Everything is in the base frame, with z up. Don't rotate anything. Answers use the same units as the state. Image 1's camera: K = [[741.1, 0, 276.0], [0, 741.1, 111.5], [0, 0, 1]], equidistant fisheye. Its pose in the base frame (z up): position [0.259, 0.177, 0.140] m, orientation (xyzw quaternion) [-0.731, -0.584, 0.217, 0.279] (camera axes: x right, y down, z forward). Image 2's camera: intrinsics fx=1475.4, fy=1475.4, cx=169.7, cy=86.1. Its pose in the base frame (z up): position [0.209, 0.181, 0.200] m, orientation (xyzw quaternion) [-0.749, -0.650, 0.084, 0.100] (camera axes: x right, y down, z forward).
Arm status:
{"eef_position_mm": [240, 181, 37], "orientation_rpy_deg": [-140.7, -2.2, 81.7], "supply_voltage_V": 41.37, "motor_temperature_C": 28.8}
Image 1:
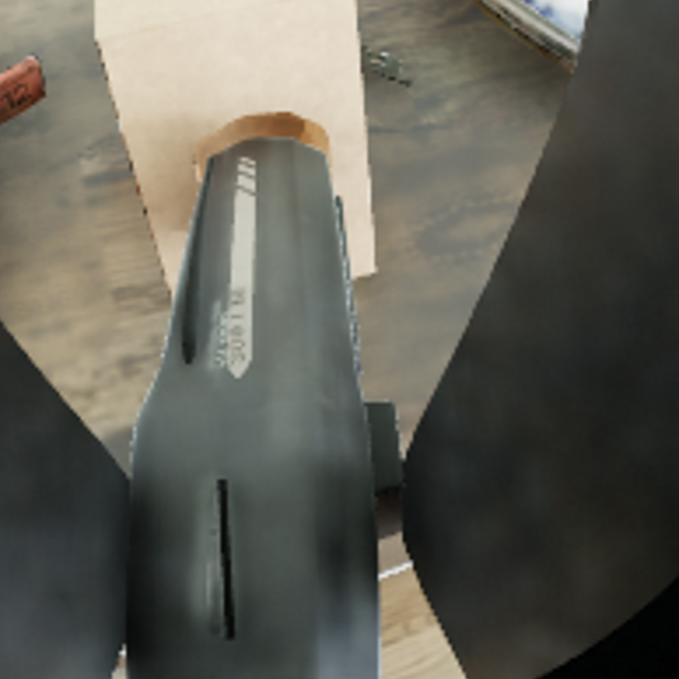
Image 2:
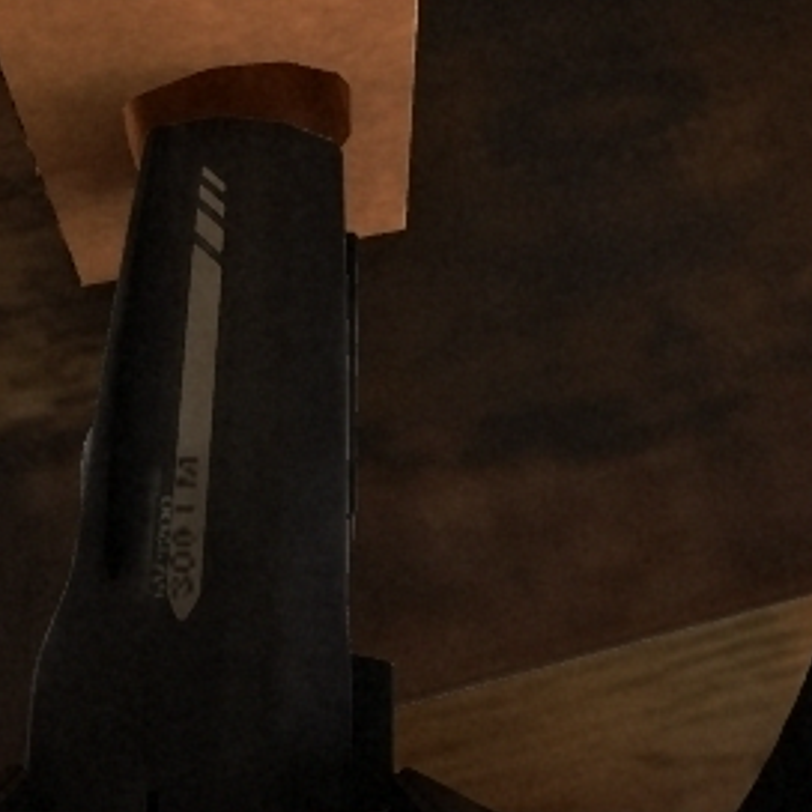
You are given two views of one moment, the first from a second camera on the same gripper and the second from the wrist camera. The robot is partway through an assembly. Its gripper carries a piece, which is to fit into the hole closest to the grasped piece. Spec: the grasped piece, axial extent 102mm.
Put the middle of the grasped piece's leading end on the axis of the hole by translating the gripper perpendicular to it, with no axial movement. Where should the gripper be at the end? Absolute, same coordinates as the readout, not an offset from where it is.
[240, 181, 36]
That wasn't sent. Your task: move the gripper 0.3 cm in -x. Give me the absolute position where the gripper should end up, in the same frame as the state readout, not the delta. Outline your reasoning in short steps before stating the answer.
Now at [240, 181, 37]
Move by [-3, 0, 0]
x: 240 - 3 = 237
y: 181 + 0 = 181
z: 37 + 0 = 37
Final answer: [237, 181, 37]
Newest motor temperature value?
28.8 C
